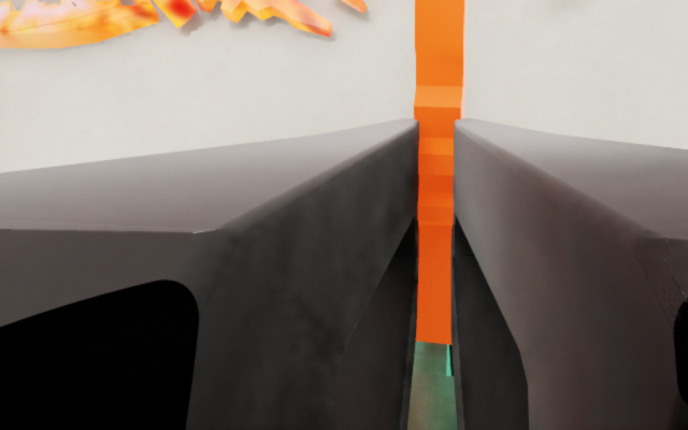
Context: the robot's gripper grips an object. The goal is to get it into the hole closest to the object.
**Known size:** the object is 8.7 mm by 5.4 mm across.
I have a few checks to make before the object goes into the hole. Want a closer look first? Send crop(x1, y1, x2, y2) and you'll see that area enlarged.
crop(290, 100, 620, 430)
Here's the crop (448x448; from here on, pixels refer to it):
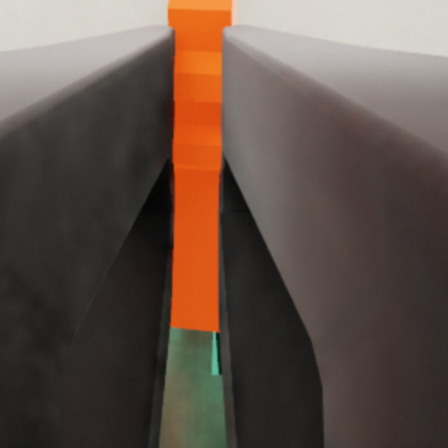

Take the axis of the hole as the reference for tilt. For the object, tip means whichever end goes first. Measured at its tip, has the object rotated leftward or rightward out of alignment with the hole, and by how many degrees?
Leftward, 4°

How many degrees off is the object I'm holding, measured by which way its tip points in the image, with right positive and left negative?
-4°

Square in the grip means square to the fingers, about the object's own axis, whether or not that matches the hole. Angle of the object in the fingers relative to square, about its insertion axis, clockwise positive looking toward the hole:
+7°

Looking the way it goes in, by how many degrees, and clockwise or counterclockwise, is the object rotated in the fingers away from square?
It's rotated 7° clockwise away from square.

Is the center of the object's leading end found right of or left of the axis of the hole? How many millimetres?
6 mm left

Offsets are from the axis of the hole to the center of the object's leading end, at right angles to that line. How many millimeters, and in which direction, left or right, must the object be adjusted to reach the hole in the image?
6 mm, right

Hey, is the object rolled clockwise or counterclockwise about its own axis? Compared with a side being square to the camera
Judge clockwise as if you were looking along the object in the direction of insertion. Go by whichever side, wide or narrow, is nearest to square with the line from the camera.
clockwise

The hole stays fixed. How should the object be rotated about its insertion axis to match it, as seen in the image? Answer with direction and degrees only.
counterclockwise 6 degrees

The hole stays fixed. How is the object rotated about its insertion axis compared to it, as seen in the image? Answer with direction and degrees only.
clockwise 6 degrees

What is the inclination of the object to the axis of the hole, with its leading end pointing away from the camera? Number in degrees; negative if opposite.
1

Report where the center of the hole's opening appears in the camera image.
(255, 338)

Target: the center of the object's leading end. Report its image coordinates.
(197, 324)

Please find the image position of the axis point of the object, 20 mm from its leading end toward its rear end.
(199, 142)

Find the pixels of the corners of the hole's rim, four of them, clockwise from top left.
(213, 306), (294, 305), (301, 374), (211, 374)

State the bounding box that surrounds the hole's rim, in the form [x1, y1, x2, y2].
[211, 305, 301, 374]

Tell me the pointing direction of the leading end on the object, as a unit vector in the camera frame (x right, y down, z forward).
[0.04, 0.90, 0.43]

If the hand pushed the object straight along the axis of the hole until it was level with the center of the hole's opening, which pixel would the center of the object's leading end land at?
(198, 340)

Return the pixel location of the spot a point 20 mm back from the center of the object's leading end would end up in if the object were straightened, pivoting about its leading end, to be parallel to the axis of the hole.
(183, 141)
